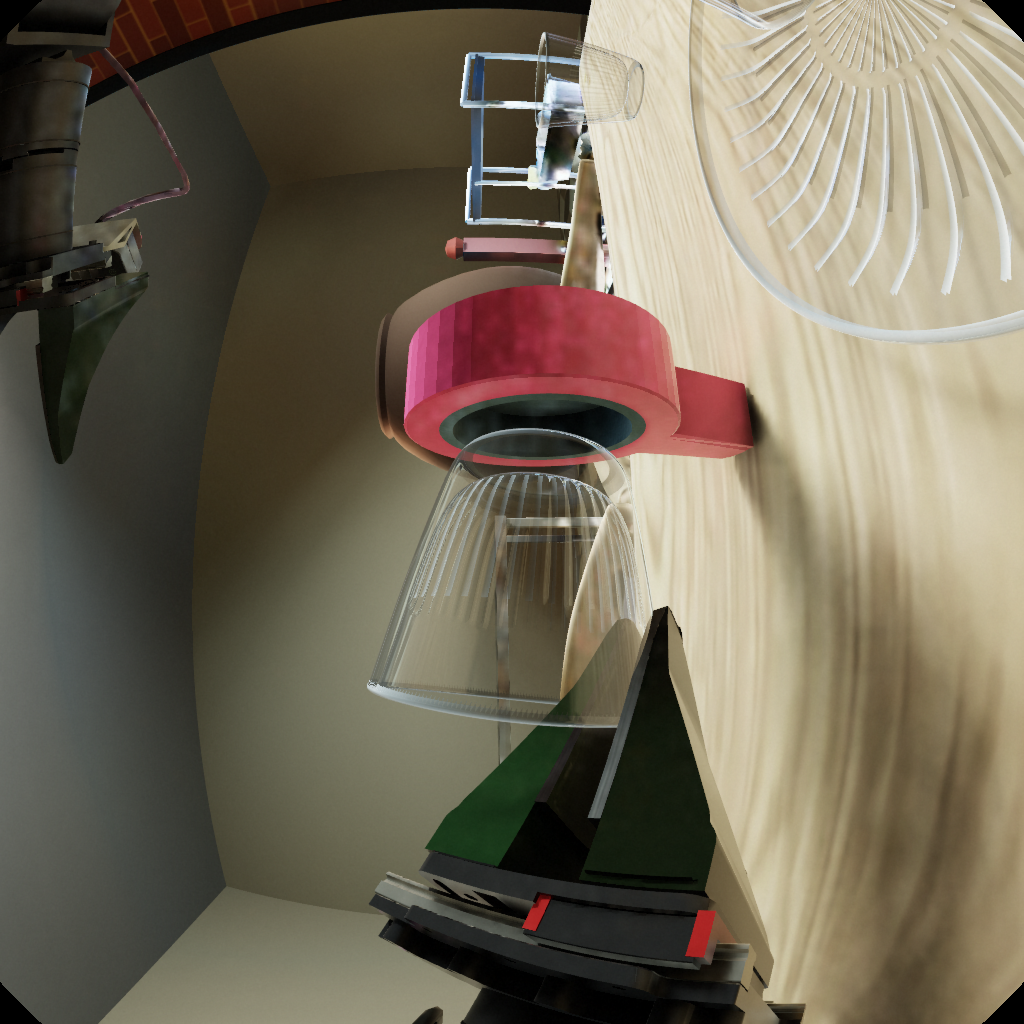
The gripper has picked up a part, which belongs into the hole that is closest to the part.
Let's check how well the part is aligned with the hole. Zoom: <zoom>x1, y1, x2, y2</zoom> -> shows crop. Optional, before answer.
<zoom>260, 210, 860, 810</zoom>
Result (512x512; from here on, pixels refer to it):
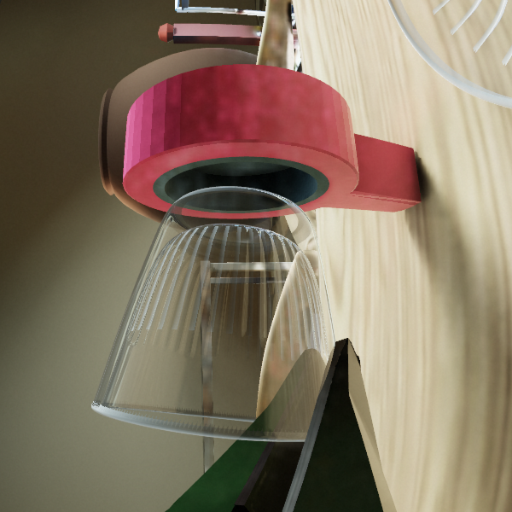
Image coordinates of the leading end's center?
(239, 219)
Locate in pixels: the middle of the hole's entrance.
(241, 190)
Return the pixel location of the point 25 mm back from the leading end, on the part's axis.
(233, 280)
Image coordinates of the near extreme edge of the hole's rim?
(240, 161)
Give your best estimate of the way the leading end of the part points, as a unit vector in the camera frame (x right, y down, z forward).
[0.11, -0.94, 0.33]
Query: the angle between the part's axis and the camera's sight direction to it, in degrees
65
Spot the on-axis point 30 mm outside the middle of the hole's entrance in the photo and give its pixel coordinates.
(242, 258)
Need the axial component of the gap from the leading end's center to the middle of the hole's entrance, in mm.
16
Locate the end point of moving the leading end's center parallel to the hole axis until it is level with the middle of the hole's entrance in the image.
(238, 180)
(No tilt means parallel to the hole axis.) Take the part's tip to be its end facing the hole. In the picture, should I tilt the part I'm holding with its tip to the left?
Yes
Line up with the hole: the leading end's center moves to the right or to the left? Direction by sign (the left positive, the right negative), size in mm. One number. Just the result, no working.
-1
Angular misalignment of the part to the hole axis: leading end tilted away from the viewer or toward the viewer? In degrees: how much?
11° away
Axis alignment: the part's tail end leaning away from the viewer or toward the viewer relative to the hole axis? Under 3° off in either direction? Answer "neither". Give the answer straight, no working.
toward
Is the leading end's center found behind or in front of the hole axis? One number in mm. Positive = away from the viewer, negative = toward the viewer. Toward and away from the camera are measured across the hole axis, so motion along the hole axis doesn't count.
-13
